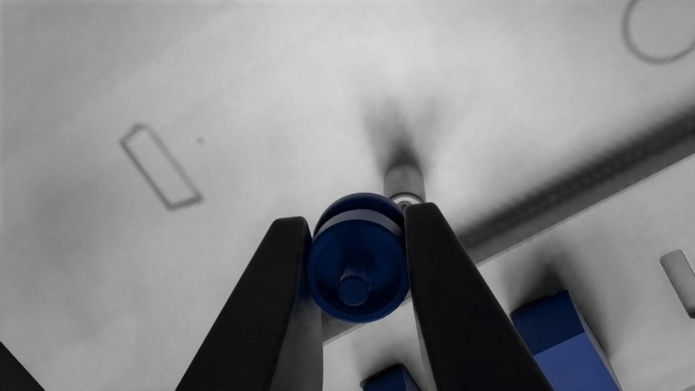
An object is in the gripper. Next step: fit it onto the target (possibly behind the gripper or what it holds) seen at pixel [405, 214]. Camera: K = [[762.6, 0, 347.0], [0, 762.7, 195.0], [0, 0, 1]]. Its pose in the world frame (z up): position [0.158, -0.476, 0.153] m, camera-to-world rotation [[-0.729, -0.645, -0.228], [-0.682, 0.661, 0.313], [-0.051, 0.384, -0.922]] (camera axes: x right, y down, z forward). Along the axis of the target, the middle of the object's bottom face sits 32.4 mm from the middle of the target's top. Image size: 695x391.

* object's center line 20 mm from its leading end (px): x=354, y=285
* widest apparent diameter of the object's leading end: 102 px
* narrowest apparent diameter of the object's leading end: 98 px
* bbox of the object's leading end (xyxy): [314, 191, 416, 290]
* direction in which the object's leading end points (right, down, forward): [0.08, -0.19, 0.98]
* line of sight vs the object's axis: 15 degrees
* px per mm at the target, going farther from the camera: 4.9
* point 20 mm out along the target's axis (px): x=407, y=264
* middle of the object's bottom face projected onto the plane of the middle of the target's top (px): x=370, y=163

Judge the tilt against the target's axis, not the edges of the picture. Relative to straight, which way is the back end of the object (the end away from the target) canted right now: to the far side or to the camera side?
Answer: Camera side

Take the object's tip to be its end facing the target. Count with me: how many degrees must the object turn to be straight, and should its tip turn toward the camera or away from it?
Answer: 11 degrees, toward the camera.

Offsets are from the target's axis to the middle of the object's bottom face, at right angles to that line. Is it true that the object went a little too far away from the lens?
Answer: No

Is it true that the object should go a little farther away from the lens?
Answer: Yes

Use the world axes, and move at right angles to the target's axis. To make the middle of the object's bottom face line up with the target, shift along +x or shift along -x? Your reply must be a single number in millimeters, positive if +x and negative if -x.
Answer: -11.6

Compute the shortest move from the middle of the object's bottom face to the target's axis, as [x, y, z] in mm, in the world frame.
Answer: [-11.6, 2.8, 0.0]

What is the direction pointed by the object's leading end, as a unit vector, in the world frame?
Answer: [-0.16, 0.12, -0.98]
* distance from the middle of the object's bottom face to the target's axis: 11.9 mm
